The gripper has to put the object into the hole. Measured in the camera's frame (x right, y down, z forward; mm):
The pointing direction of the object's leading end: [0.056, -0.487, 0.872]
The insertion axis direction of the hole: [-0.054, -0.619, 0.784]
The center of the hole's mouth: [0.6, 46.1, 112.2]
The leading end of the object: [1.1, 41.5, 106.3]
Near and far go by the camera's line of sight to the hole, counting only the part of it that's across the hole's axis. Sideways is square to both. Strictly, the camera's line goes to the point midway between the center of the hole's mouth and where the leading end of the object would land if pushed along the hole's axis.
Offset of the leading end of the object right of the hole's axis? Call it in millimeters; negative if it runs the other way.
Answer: 0.6
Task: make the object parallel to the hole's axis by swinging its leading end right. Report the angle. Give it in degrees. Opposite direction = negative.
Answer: -6
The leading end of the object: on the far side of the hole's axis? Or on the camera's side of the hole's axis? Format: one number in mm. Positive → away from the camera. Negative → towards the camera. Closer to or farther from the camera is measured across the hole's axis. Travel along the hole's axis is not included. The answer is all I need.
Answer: -7.3
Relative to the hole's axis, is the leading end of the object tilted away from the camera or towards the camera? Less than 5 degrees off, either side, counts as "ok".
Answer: Away
